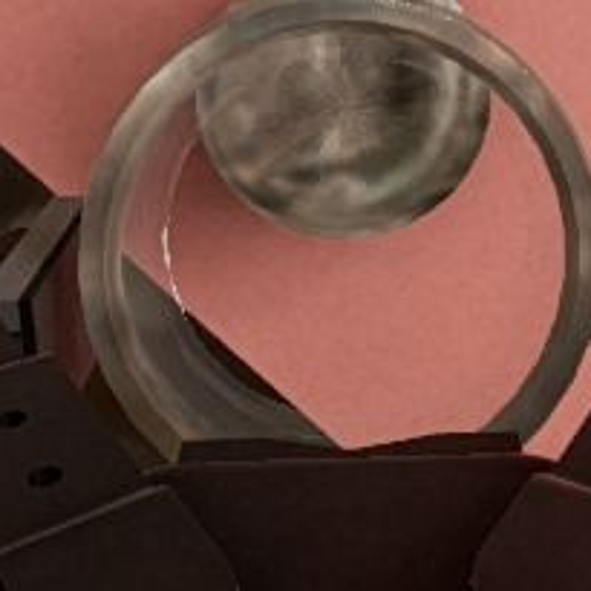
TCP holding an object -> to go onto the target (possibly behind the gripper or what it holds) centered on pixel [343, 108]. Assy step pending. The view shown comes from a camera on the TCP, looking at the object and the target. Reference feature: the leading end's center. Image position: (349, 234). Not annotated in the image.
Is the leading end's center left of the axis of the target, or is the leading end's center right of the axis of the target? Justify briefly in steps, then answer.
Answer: Leading end at (349, 234), target at (343, 108)
Gap along the axis ≈ 45.8 mm
Pushed straight on, it lands at (351, 156)
Its miss has a component of 9.9 px right
Scale that way ≈ 4.3 px/mm
Offset = 9.9 / 4.3 = 2.3 mm
Answer: Right
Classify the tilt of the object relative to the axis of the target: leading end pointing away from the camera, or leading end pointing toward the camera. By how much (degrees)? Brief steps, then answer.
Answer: If it were straight, the object would be seen about 24° from end-on
It's seen about 2° from end-on
Its tail end leans 24 - 2 = 22° toward the camera, so its leading end points away from the camera
Answer: Away, 22 degrees
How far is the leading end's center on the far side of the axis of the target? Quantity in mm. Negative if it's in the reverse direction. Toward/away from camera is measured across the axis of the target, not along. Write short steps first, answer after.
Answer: Leading end at (349, 234), target at (343, 108)
Gap along the axis ≈ 45.8 mm
Pushed straight on, it lands at (351, 156)
Its miss has a component of 47.4 px away from the camera
Scale that way ≈ 4.09 px/mm
Offset = 47.4 / 4.09 = 11.6 mm
Answer: 11.6
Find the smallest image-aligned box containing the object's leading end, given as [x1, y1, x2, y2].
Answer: [159, 48, 535, 424]
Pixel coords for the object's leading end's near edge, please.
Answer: (357, 47)
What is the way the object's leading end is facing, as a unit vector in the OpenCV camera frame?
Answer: [-0.06, 0.06, 1.00]
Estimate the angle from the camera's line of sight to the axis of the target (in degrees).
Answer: 16 degrees
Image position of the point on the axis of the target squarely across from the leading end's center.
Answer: (339, 176)
